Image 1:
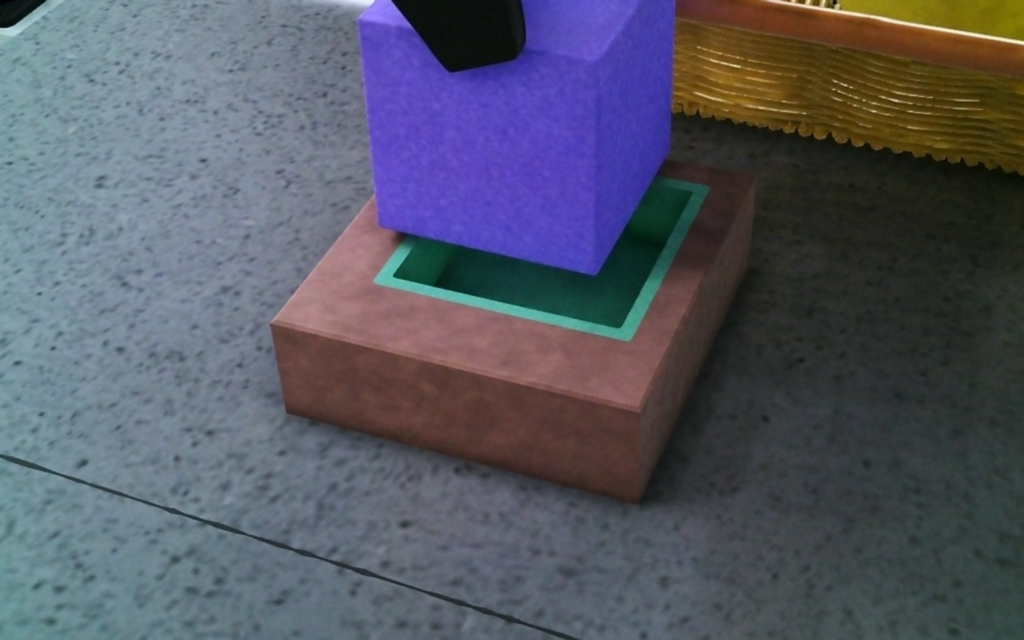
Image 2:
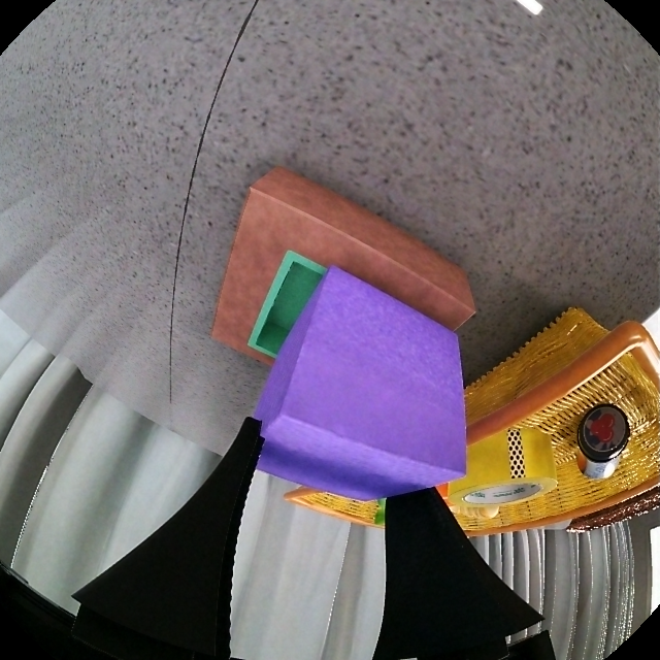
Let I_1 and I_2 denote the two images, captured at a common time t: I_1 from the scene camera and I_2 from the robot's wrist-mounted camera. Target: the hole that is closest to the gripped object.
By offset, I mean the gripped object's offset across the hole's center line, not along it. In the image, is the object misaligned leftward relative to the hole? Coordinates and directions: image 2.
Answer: No

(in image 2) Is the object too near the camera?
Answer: Yes
